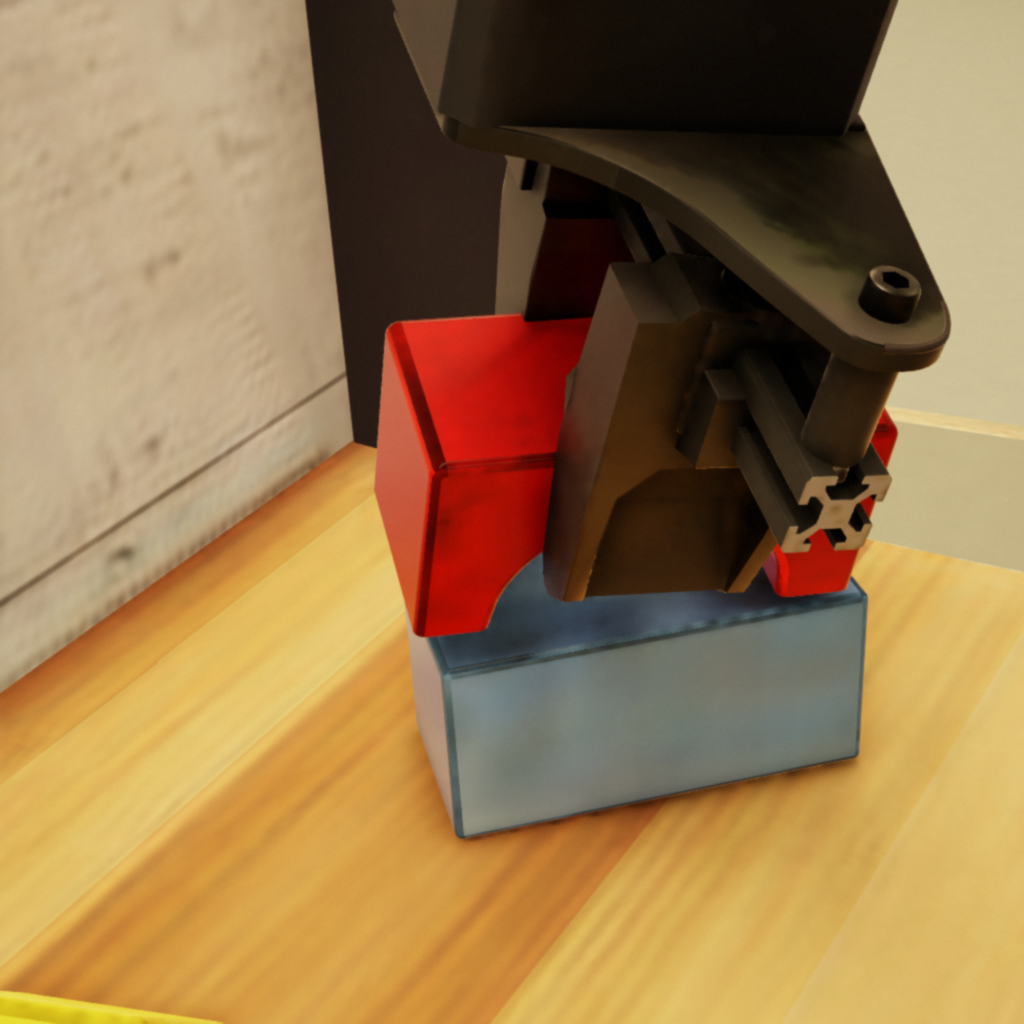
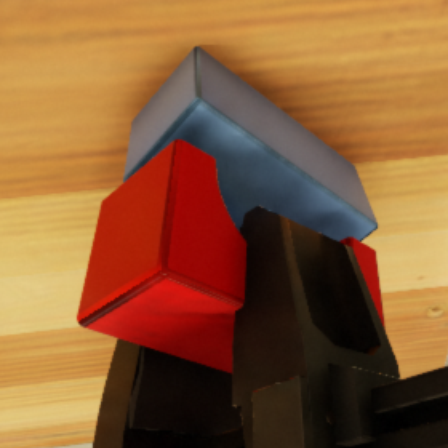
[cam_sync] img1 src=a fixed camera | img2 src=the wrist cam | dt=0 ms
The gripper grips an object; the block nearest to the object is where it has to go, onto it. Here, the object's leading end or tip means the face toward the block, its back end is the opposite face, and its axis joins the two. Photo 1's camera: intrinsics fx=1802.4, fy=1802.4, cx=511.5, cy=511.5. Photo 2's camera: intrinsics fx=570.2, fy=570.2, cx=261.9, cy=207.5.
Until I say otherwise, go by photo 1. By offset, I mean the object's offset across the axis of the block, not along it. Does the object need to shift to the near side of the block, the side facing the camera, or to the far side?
far
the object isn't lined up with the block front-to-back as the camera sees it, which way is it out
forward, toward the camera
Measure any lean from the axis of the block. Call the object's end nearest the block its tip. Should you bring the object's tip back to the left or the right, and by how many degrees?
The right, 10°
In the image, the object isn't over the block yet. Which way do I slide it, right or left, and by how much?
Right, 3 mm
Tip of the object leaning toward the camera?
No
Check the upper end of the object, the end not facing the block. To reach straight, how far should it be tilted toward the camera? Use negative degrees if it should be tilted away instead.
-13°
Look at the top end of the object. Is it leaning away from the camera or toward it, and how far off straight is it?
Toward the camera, 13 degrees
